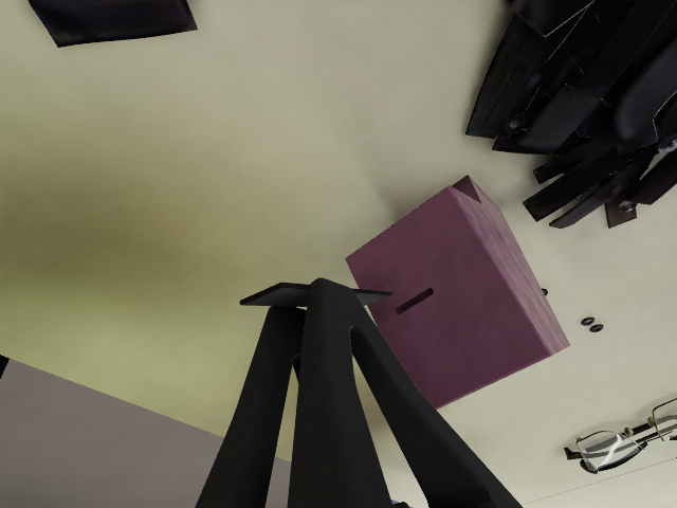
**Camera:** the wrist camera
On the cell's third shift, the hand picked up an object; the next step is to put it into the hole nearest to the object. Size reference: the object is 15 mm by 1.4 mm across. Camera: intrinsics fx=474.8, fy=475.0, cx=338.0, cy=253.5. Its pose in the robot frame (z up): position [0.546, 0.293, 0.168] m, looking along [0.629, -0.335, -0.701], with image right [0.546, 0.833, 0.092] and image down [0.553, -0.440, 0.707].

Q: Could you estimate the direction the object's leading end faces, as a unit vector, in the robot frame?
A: [0.88, 0.14, -0.45]
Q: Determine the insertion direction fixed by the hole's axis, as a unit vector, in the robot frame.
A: [0.87, 0.14, -0.47]
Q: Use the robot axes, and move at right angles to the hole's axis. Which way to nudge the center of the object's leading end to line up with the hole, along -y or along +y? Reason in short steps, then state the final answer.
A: Move down in the image ≈ 0.4 mm, along [0.49, -0.41, 0.77]
Move farther from the camera ≈ -11.1 mm, along [-0.08, -0.90, -0.42]
y: 0.4 × -0.41 + -11.1 × -0.9 = 9.8 mm
Answer: +y
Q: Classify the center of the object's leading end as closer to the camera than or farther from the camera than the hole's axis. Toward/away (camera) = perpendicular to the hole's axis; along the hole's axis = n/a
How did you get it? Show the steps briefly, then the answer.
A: Leading end at (374, 300), hole at (414, 301)
Gap along the axis ≈ 8.6 mm
Pushed straight in, it lands at (386, 300)
Its miss has a component of 28.1 px farther from the camera
Scale that way ≈ 2.54 px/mm
Offset = 28.1 / 2.54 = 11.1 mm
Answer: farther
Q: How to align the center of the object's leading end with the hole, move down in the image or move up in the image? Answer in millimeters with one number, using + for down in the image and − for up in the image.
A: 0.4
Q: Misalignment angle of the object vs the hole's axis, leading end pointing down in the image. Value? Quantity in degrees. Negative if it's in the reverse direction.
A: 1
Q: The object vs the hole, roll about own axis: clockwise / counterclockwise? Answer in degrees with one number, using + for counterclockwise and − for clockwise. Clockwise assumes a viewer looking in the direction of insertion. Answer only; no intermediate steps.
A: -11
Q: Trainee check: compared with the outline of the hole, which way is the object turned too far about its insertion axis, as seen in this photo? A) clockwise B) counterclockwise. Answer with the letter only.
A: A
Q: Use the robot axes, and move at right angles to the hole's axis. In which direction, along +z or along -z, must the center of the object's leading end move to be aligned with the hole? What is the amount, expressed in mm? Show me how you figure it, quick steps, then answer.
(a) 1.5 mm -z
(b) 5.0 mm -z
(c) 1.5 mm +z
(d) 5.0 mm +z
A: Move down in the image ≈ 0.4 mm, along [0.49, -0.41, 0.77]
Move farther from the camera ≈ -11.1 mm, along [-0.08, -0.90, -0.42]
z: 0.4 × 0.77 + -11.1 × -0.42 = 5.0 mm
Answer: d
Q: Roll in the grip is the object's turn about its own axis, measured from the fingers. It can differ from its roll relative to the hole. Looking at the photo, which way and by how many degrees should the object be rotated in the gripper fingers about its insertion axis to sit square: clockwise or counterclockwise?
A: counterclockwise, 6°
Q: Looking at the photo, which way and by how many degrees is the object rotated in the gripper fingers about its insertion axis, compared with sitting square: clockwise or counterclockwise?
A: clockwise, 6°
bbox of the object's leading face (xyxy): [356, 291, 393, 308]
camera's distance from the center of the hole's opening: 17.0 cm
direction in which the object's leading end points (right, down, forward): [0.55, 0.11, 0.83]
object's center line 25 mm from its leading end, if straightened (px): (334, 300)
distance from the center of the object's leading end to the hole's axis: 11.1 mm
